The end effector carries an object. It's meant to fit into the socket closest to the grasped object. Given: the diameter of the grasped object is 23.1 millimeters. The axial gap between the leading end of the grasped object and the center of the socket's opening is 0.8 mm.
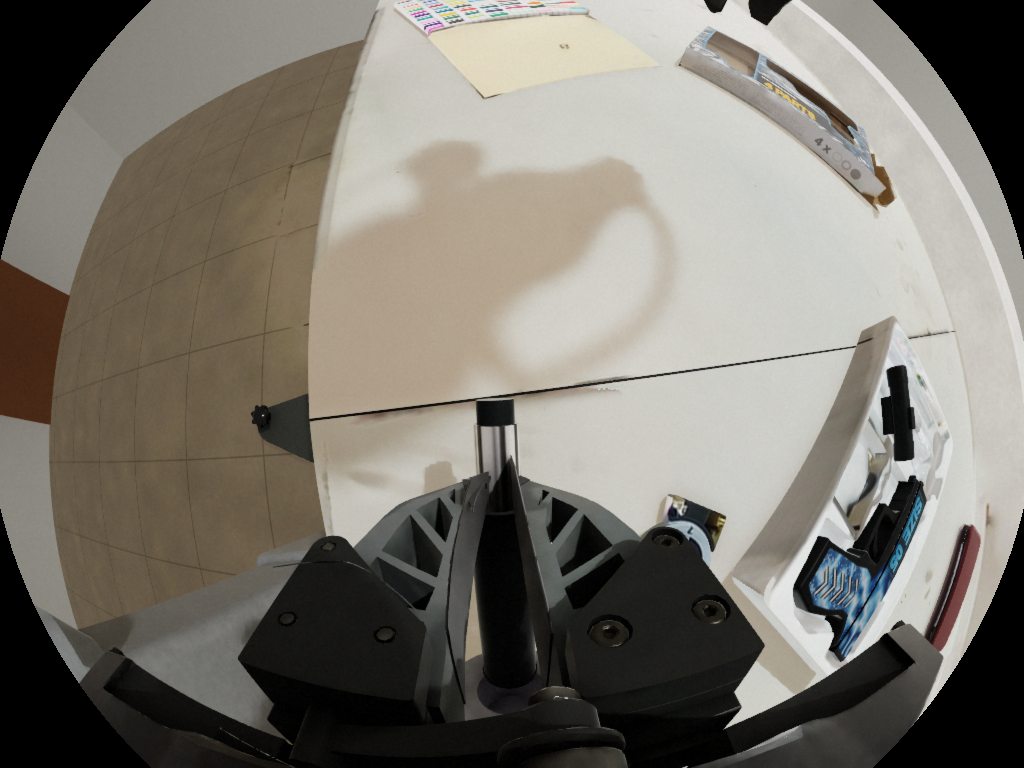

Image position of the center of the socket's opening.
[511, 689]
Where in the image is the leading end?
[510, 670]
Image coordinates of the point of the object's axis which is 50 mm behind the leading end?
[504, 580]
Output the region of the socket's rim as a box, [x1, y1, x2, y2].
[477, 666, 546, 715]
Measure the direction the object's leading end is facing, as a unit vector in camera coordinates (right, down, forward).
[0.04, 1.00, 0.02]
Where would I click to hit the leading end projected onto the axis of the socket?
[511, 688]
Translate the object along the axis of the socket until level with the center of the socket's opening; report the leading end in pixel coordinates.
[510, 671]
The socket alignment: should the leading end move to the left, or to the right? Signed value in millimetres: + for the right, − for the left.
0
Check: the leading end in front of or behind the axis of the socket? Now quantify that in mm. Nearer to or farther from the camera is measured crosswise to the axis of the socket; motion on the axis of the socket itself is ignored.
Behind, 11 mm
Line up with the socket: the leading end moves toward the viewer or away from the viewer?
Toward
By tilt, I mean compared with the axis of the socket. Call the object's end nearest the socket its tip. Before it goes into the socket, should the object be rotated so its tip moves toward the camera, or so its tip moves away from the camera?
It should be rotated so its tip moves away from the camera.
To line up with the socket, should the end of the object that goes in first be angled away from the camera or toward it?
away
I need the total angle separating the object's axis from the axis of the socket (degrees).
2°
